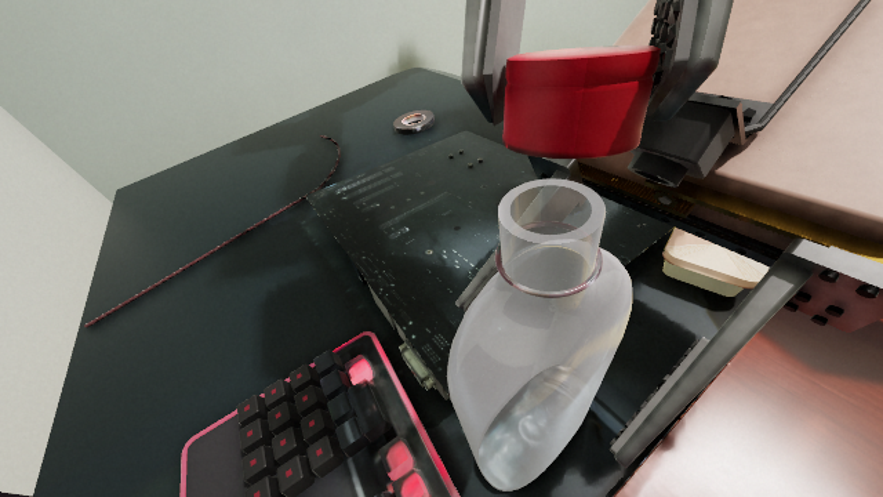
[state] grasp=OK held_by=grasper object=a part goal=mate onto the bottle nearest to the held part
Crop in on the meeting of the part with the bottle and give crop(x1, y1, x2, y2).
crop(370, 60, 660, 350)
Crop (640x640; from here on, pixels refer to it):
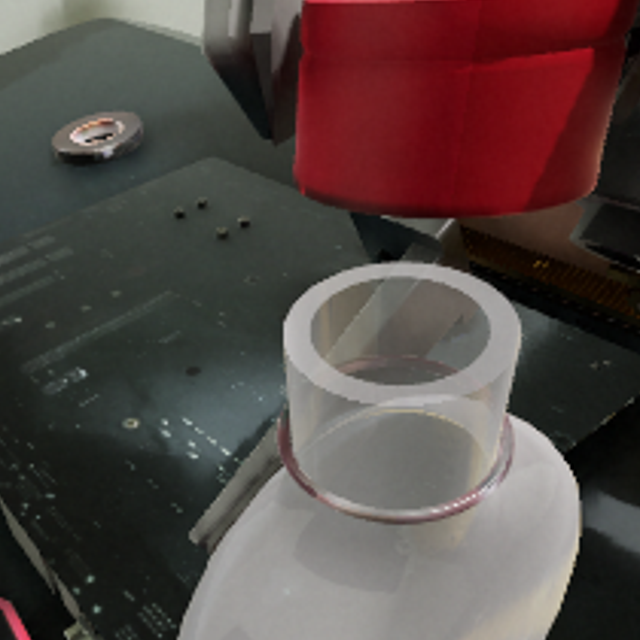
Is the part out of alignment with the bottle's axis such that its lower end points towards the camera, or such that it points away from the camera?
towards
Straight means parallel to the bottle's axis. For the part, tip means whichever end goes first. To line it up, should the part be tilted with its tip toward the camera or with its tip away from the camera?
Tilt it 13° with its tip away from the camera.
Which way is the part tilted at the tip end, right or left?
Left
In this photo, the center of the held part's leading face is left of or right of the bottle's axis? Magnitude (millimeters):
2.6 mm right
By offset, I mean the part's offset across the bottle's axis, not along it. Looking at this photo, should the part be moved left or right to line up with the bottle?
It should be moved left.
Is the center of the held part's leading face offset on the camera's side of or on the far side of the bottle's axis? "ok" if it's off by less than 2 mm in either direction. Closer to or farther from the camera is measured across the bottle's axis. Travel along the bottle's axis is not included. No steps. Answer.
far side
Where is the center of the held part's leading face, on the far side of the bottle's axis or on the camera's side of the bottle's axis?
far side
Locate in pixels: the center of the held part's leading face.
(433, 175)
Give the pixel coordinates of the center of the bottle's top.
(396, 326)
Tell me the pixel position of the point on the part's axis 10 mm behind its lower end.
(447, 73)
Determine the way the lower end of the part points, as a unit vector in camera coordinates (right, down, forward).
[0.08, 0.84, 0.54]
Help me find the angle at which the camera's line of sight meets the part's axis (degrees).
75
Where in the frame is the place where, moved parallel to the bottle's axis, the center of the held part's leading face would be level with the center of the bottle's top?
(425, 269)
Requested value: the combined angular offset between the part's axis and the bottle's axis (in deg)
14
